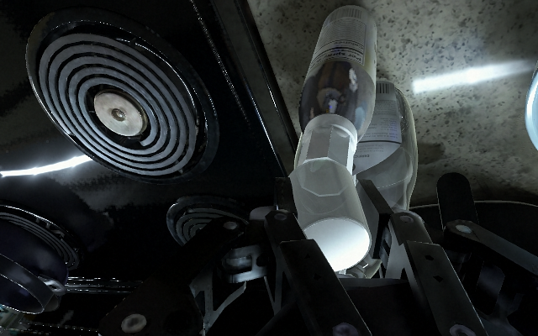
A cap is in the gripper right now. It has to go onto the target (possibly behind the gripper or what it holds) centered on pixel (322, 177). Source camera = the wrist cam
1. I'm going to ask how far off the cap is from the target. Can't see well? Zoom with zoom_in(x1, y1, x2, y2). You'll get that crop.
zoom_in(220, 120, 390, 290)
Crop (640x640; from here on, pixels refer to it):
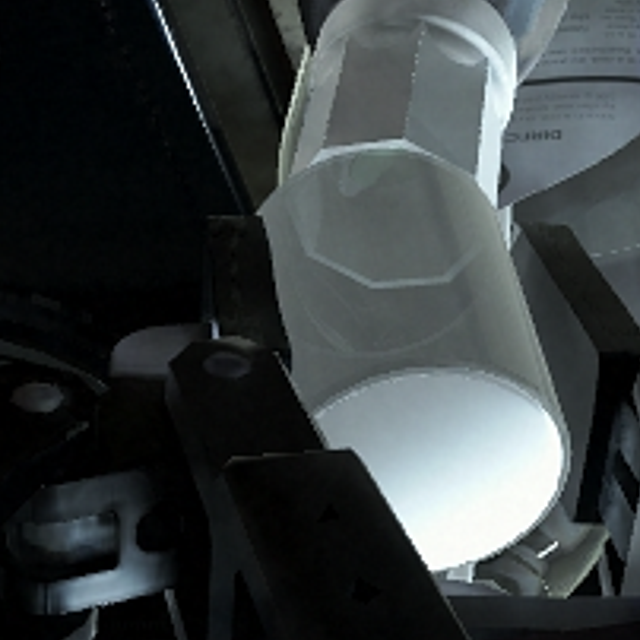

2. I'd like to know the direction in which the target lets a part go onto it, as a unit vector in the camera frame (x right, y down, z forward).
[0.23, -0.66, 0.72]

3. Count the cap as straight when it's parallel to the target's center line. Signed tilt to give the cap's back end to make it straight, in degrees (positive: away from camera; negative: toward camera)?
+10.0°

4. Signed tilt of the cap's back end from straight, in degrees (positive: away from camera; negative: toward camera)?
-10.0°

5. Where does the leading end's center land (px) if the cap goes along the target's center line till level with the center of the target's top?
(380, 209)

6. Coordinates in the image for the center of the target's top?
(387, 217)

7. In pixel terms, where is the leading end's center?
(371, 258)

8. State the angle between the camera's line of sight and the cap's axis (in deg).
37.7

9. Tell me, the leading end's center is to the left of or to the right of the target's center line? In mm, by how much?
1.1 mm left

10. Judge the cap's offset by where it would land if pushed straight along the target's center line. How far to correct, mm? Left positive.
-1.1 mm

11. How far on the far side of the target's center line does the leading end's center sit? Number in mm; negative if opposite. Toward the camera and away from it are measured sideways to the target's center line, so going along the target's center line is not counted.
-1.3

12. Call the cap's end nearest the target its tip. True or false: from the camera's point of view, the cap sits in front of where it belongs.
True

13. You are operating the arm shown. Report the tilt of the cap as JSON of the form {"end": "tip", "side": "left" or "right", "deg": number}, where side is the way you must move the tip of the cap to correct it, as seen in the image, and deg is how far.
{"end": "tip", "side": "right", "deg": 14.0}

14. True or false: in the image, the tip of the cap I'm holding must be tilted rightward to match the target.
True

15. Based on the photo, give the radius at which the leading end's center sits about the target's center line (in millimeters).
1.7
